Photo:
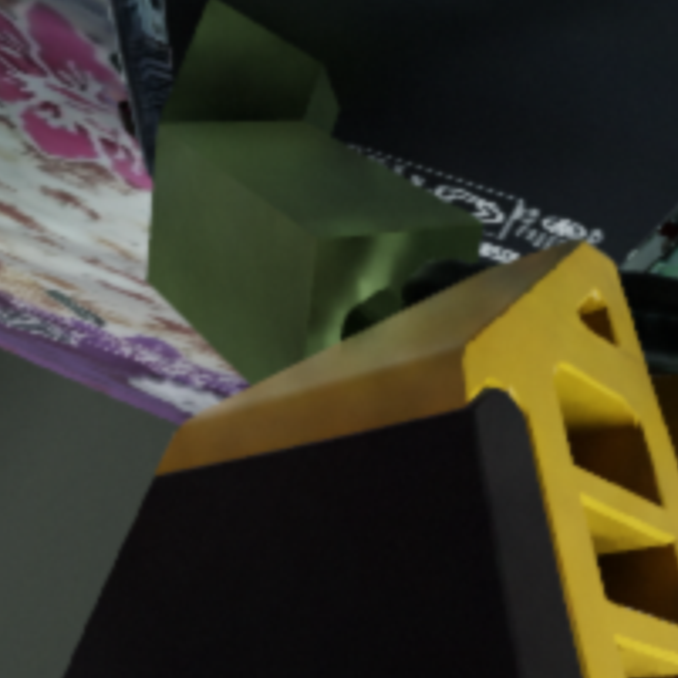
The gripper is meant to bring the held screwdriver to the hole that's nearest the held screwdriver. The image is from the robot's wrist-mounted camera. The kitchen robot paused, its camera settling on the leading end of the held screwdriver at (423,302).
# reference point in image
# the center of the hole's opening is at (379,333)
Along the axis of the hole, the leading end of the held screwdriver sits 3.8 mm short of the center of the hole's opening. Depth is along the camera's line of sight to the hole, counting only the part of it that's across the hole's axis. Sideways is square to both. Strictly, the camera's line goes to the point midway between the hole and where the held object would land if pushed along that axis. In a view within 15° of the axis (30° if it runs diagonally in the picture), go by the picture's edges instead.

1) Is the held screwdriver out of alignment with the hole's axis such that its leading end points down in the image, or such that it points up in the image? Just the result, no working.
Down

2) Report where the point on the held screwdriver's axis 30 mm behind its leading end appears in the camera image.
(623,322)

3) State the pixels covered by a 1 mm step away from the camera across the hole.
6.4

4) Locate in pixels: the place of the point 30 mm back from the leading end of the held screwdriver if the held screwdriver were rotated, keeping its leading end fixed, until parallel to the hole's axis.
(601,419)

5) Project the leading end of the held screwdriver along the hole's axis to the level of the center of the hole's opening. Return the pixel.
(404,289)

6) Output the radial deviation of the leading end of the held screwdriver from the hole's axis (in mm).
5.9 mm
